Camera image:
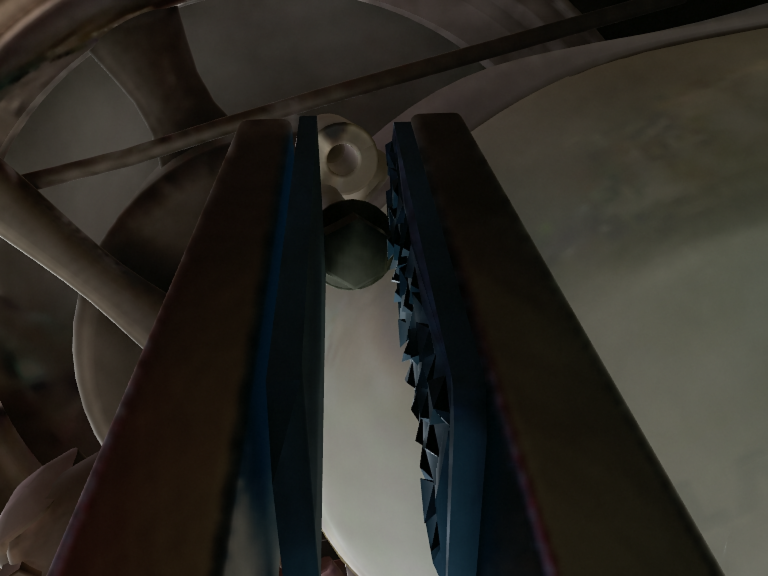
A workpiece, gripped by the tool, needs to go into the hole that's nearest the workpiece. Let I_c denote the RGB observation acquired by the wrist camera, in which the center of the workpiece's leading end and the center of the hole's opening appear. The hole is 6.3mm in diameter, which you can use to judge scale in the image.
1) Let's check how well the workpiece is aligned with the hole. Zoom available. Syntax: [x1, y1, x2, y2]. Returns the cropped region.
[210, 90, 380, 260]
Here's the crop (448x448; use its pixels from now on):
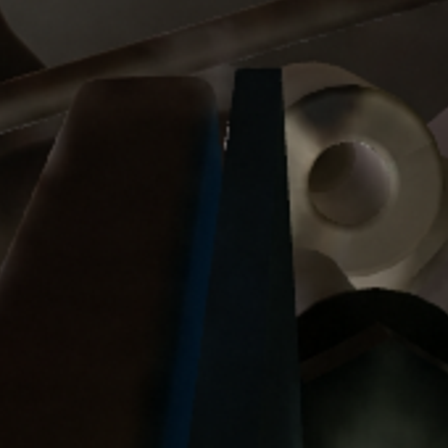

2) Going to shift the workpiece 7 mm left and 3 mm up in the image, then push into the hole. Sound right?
No. That move goes the wrong way. Shift the workpiece 7 mm right and 3 mm up in the image. Then slide it straight in.
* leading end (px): (301, 291)
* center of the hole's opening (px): (350, 183)
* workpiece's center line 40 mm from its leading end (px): (387, 435)
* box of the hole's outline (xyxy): [308, 141, 391, 225]
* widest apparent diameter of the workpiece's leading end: 92 px
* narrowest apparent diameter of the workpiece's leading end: 89 px
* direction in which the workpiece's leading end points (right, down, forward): [-0.17, -0.28, 0.95]

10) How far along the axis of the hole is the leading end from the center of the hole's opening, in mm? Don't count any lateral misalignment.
Hard to tell when looking along the axis: probably 16 to 33 mm. A look from the side would settle it.
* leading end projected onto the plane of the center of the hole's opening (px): (264, 230)
